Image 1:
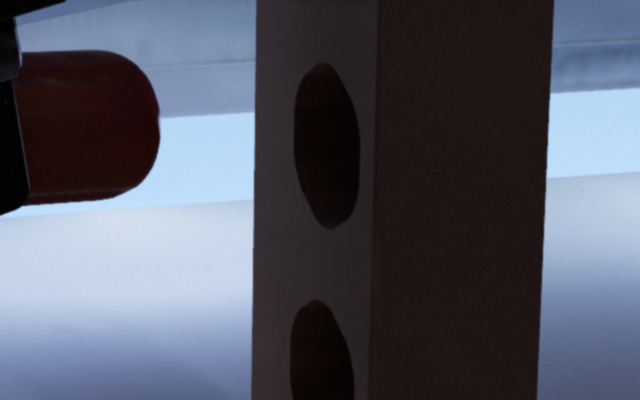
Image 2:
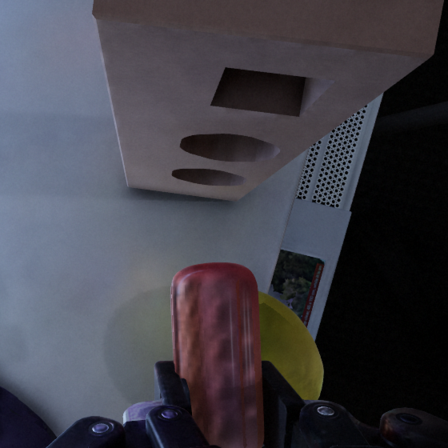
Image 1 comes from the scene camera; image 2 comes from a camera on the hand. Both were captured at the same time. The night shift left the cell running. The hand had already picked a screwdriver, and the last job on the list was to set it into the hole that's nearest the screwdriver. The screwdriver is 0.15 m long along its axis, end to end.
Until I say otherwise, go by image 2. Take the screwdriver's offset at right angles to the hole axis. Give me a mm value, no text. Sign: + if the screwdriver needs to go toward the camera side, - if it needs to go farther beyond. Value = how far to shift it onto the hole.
-7.7

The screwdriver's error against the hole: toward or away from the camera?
Toward

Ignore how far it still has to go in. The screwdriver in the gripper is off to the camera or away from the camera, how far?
To the camera, 7.7 mm.

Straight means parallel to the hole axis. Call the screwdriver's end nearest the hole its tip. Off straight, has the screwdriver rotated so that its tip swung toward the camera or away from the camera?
Away from the camera

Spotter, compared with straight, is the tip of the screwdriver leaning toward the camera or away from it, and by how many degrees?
Away from the camera, 2°

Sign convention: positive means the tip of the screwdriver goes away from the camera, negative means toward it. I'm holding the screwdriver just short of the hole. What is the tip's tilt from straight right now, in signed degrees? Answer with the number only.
2

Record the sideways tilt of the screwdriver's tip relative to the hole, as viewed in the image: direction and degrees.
Left, 11°
